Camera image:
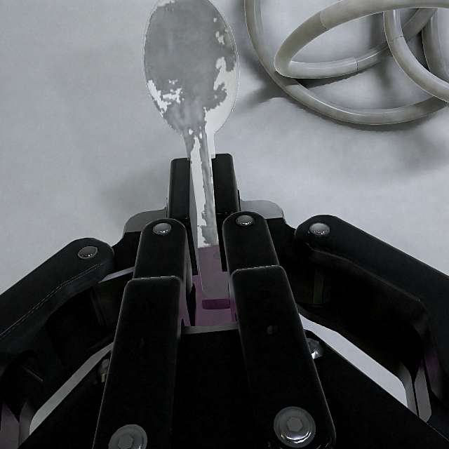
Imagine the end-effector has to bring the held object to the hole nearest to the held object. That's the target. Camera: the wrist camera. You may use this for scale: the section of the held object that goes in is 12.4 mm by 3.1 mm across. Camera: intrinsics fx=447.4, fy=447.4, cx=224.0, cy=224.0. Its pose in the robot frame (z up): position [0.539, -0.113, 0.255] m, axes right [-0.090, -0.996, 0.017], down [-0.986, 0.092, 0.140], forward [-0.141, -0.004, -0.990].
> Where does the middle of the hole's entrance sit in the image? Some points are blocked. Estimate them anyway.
[219, 304]
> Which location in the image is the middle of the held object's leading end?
[218, 297]
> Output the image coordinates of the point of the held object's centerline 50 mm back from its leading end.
[207, 202]
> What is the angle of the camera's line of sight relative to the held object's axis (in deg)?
42°
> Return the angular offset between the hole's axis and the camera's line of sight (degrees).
43°
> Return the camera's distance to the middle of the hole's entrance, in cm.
20.1 cm
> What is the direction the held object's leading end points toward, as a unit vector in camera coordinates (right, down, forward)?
[0.07, 0.78, 0.62]
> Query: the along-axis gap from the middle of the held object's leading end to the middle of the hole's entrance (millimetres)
6.8 mm
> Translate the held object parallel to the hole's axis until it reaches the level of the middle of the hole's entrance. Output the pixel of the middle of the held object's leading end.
[219, 307]
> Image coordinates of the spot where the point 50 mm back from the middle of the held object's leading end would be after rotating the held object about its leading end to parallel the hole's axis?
[207, 201]
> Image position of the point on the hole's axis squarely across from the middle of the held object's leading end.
[217, 293]
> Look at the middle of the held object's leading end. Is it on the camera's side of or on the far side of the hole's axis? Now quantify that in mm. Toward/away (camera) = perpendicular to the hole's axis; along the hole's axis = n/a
camera's side, 2.2 mm
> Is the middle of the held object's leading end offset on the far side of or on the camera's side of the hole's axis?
camera's side
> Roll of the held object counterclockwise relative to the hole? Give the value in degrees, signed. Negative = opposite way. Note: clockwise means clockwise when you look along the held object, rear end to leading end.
0
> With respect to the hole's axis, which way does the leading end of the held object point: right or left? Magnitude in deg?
0°
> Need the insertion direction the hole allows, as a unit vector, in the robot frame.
[-0.87, 0.00, -0.49]
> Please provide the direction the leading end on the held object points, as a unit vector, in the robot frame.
[-0.86, 0.00, -0.51]
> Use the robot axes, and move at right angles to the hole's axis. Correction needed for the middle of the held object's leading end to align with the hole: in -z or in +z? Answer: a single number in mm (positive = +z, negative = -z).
-1.9
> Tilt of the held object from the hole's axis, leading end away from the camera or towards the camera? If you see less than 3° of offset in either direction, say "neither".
neither
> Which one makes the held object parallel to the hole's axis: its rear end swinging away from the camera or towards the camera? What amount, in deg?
away, 1°
